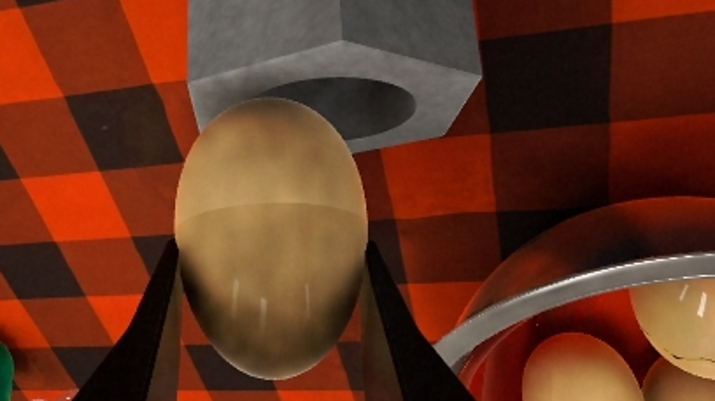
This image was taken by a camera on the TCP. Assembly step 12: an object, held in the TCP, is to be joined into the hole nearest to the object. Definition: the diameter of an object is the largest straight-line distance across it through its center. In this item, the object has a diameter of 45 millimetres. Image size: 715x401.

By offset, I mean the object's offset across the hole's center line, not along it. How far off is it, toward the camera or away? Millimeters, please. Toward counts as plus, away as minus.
+12.8 mm

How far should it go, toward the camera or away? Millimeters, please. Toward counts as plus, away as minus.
-12.8 mm

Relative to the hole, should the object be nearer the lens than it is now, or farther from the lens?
Farther

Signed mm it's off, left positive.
15.6 mm

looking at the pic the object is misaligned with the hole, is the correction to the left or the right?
to the right
